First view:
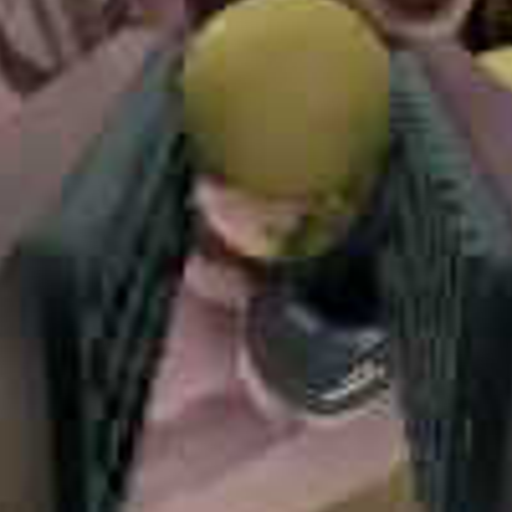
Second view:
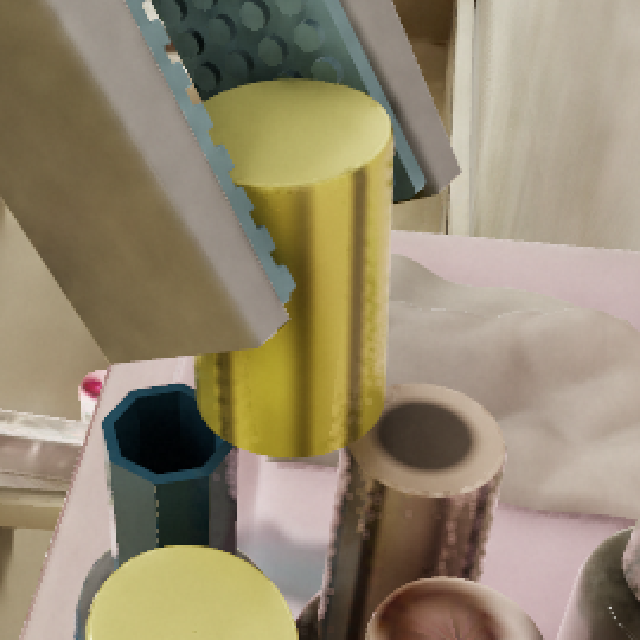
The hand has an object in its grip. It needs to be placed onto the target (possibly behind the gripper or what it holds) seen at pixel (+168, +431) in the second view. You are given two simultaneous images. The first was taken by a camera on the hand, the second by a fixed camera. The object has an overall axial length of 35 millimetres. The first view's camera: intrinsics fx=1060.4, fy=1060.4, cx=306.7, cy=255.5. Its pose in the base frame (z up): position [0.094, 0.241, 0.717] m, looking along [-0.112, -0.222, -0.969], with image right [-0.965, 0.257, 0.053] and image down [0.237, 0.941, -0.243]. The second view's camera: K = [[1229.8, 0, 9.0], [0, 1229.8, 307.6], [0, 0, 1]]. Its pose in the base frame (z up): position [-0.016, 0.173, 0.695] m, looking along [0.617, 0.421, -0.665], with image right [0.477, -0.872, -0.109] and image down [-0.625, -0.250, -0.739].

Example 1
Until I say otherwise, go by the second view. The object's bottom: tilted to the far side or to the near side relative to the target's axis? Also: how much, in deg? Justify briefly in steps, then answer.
If it were straight, the object would be seen about 44° from end-on
It's seen about 47° from end-on
Its top leans 47 - 44 = 3° to the far side, so its bottom points to the near side
Answer: Near side, 3°
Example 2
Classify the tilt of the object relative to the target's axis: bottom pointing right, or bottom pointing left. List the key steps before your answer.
Bottom at (289, 394)
30 mm back along its center line: (283, 171)
If it were straight, that would be at (302, 182)
The difference has a component of 18.3 px left
At about 10.41 px/mm, that's 18.3 / 10.41 = 1.8 mm
Its top leans asin(1.8 / 30) = 3° that way, so its bottom points right
Answer: Right
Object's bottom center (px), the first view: (283, 179)
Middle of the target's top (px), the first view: (349, 274)
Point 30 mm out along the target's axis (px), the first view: (377, 206)
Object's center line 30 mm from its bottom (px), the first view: (287, 108)
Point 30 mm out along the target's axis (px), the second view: (161, 233)
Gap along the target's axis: 5.8 mm
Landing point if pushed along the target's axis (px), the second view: (287, 429)
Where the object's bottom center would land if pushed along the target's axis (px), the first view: (282, 193)
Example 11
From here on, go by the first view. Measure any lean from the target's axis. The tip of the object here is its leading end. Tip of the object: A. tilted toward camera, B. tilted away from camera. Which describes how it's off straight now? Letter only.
B
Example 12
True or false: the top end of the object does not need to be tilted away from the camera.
False
